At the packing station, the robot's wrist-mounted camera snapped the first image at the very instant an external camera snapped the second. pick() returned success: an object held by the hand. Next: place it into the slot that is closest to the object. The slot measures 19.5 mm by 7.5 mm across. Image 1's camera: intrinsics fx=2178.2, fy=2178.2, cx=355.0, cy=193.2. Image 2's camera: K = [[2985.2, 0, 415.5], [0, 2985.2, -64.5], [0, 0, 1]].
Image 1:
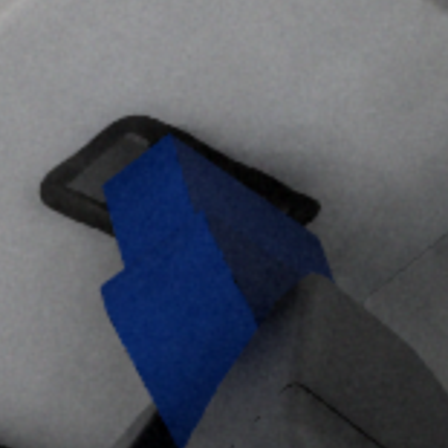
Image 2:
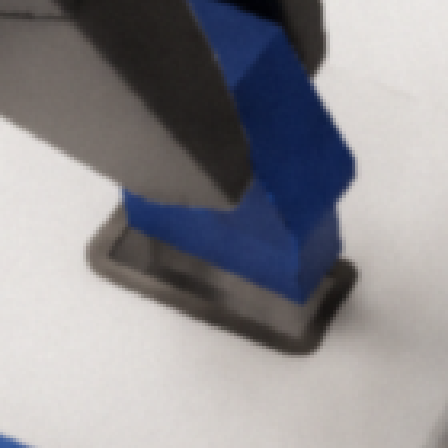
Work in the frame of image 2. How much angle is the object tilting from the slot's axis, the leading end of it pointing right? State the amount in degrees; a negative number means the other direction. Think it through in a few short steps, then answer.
Leading end at (235, 237)
10 mm back along its center line: (223, 168)
If it were straight, that would be at (230, 172)
The difference has a component of 7.3 px left
At about 11.69 px/mm, that's 7.3 / 11.69 = 0.6 mm
Its back end leans asin(0.6 / 10) = 3° that way, so its leading end points right
Final answer: +3
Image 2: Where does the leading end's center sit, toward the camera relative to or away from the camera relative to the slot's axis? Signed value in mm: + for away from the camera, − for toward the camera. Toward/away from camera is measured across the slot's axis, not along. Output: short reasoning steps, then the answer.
Image 2: leading end at (235, 237), slot at (221, 266)
Image 1: leading end at (213, 212), slot at (183, 202)
Let g be the gap along the axis, d the offset away from image 2's camera, and s the offset to the right in image 2
s ≈ 1.4 mm
In image 2 it looks 2.4 mm out along the axis: 0.55 g + 0.83 d = 2.4
In image 1 it looks 1.5 mm out along the axis: 0.79 g - 0.55 d + 0.27 s = 1.5
Solving: g = 2.3 mm, d = 1.3 mm
Final answer: +1.3
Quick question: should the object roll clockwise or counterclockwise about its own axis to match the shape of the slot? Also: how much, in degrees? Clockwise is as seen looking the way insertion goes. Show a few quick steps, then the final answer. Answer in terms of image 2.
Across its leading end, its midline runs from (148, 198) to (323, 277)
Matched to the slot, that would run from (144, 205) to (327, 271)
So it's rolled about 5° clockwise
Final answer: counterclockwise, 5°
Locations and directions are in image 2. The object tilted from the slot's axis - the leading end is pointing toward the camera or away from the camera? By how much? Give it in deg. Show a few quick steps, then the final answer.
If it were straight, the object would be seen about 34° from end-on
It's seen about 37° from end-on
Its back end leans 37 - 34 = 3° away from the camera, so its leading end points toward the camera
Final answer: toward, 3°
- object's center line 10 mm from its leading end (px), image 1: (244, 310)
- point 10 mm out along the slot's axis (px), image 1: (219, 302)
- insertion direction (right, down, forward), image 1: [-0.31, -0.74, 0.59]
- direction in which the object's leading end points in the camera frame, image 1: [-0.27, -0.71, 0.66]
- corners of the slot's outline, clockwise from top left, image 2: (145, 195), (338, 275), (299, 340), (104, 258)
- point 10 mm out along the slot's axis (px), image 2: (216, 202)
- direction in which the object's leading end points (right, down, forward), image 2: [0.06, 0.67, 0.74]
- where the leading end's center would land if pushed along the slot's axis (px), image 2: (236, 252)
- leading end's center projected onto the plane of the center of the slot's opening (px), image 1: (205, 189)
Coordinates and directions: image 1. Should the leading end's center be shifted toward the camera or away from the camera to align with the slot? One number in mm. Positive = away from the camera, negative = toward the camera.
+0.6
